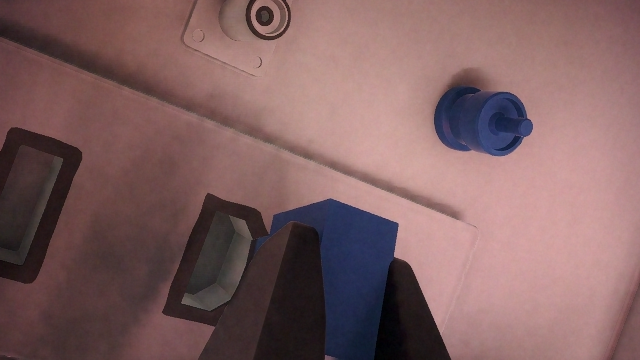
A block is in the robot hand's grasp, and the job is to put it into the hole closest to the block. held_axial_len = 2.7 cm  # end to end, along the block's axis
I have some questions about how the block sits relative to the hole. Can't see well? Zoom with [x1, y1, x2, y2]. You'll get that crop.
[160, 120, 400, 360]
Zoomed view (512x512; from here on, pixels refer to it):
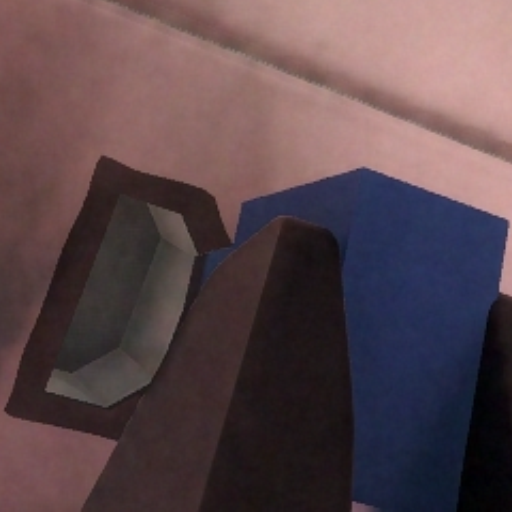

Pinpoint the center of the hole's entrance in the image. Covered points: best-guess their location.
[132, 308]

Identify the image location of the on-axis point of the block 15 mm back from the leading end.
[315, 358]

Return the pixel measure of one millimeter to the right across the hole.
11.0

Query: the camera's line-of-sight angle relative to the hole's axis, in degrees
24

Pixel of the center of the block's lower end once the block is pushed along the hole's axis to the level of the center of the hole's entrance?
[138, 310]

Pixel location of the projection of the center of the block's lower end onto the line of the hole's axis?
[210, 369]

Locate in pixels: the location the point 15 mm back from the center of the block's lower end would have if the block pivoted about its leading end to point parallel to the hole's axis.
[296, 433]

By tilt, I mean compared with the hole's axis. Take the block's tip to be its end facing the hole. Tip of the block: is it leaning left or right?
Left.

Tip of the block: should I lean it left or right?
Right.

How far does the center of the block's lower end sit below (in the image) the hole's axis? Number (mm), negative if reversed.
0.2

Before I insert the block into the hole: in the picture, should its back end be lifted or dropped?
Dropped

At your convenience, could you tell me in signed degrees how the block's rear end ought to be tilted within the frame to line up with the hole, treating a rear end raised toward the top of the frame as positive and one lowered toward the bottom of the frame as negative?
-19°
